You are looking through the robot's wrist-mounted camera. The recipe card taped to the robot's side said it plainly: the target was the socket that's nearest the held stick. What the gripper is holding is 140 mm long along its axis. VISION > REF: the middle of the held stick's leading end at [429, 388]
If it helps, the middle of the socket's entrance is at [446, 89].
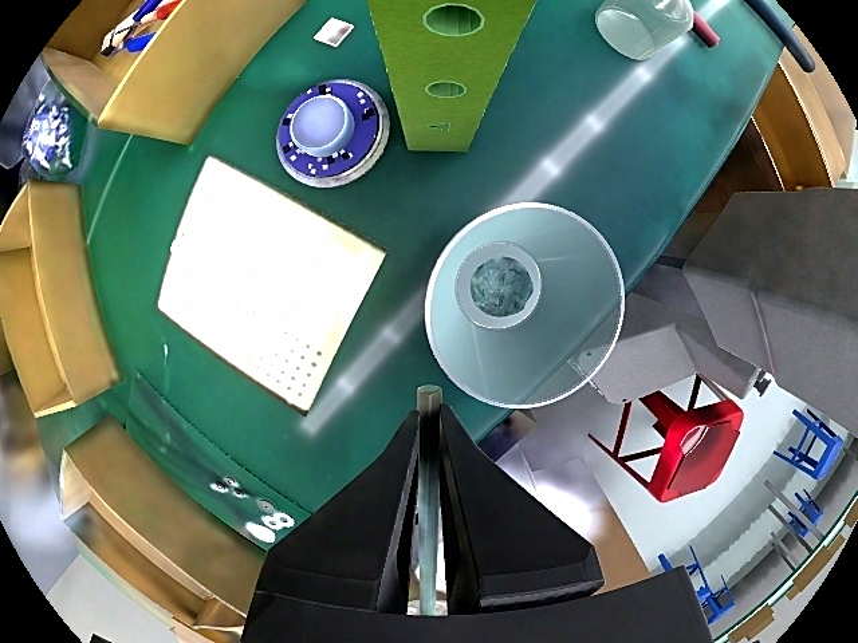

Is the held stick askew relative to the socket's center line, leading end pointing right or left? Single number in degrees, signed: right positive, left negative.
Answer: -1
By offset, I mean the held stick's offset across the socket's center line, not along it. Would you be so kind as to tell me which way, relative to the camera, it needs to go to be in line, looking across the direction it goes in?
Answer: Toward the camera
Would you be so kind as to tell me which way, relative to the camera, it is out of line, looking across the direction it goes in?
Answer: Away from the camera
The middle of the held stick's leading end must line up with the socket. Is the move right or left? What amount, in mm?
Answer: 2.8 mm right
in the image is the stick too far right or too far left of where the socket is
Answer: too far left
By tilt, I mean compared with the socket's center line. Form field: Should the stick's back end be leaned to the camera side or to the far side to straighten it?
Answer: The back end should be leaned 7° to the far side.
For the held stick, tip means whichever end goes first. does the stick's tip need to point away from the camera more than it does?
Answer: no
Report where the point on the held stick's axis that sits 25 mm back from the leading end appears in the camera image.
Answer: [429, 451]
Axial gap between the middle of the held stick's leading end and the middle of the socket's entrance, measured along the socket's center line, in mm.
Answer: 94.6 mm
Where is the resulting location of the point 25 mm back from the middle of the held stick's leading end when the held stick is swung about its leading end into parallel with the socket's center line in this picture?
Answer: [428, 447]
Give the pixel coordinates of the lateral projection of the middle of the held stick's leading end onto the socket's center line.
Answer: [438, 395]
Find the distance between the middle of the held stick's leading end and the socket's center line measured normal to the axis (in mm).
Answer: 5.7
